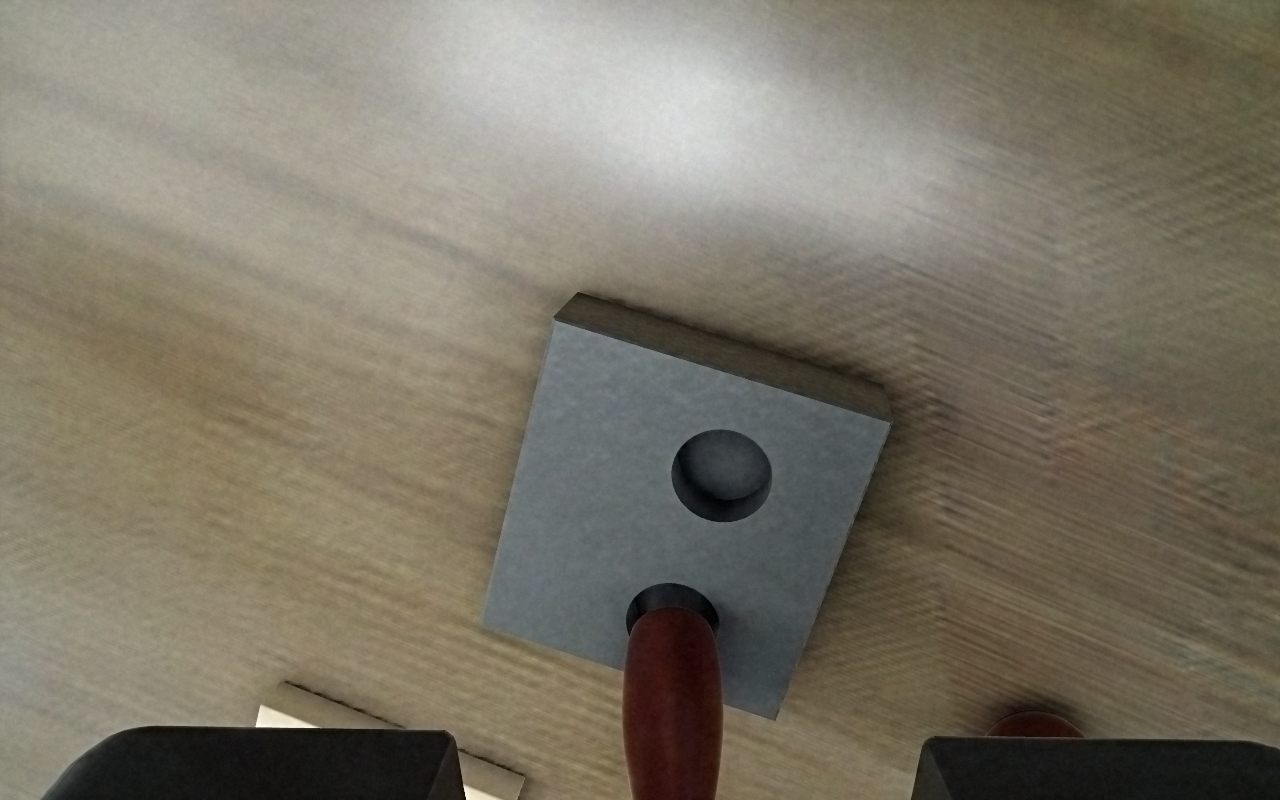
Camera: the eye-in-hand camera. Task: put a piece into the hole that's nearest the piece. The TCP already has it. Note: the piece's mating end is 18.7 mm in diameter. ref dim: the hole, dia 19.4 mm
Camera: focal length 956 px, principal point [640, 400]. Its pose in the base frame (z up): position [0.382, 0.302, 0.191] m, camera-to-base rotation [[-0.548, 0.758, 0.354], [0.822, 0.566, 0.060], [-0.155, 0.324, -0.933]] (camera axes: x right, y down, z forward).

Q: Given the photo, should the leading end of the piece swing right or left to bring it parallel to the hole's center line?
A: right
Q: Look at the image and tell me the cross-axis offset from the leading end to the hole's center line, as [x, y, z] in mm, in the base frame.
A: [0.6, 0.0, 0.0]
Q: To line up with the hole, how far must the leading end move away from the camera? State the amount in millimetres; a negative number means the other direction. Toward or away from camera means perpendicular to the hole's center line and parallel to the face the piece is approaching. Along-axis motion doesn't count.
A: 1
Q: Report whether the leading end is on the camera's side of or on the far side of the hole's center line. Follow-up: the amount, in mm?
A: 1 mm to the camera's side
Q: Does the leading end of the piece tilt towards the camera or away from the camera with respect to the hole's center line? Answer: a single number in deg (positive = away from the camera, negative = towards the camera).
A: -13
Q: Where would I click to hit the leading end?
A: [671, 634]
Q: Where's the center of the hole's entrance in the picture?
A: [672, 624]
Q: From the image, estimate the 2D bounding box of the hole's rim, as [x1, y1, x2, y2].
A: [625, 583, 719, 665]
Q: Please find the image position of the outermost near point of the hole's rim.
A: [681, 584]
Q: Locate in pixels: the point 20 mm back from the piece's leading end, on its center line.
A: [672, 716]
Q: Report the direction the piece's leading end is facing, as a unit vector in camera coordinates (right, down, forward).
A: [0.02, -0.55, 0.83]
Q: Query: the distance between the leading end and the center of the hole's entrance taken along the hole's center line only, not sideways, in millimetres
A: 4
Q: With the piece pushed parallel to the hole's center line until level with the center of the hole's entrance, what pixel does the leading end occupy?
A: [674, 623]
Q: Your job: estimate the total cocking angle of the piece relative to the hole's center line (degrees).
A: 16
